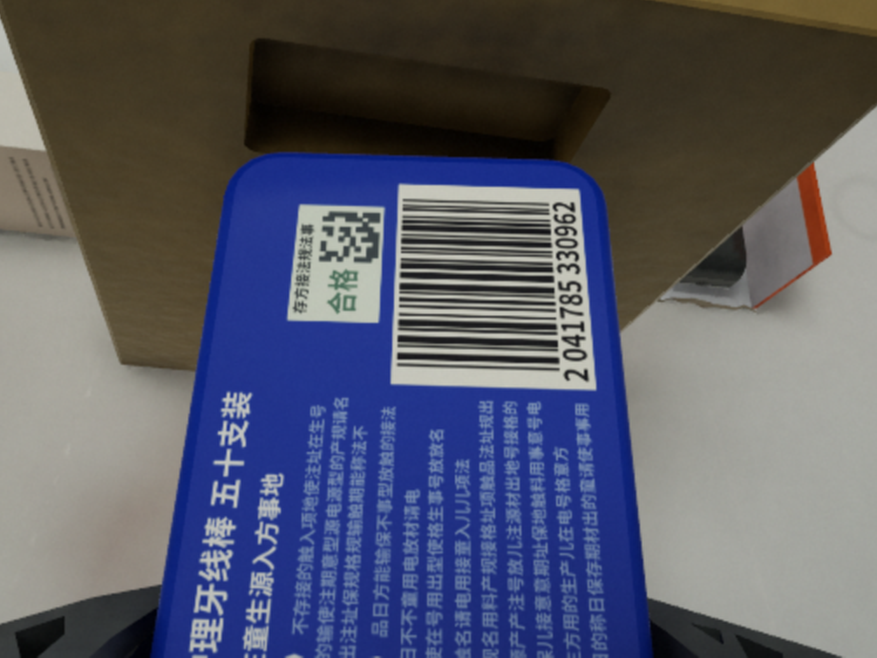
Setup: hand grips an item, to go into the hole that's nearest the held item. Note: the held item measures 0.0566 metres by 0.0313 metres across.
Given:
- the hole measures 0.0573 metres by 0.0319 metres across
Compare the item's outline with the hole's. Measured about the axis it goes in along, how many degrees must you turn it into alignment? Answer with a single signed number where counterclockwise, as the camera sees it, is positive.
-10 degrees

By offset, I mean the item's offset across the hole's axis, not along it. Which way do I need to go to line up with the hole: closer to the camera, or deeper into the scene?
Closer to the camera.

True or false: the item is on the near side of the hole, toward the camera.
False

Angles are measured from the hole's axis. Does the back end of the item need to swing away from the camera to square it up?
Yes

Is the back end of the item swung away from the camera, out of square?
No
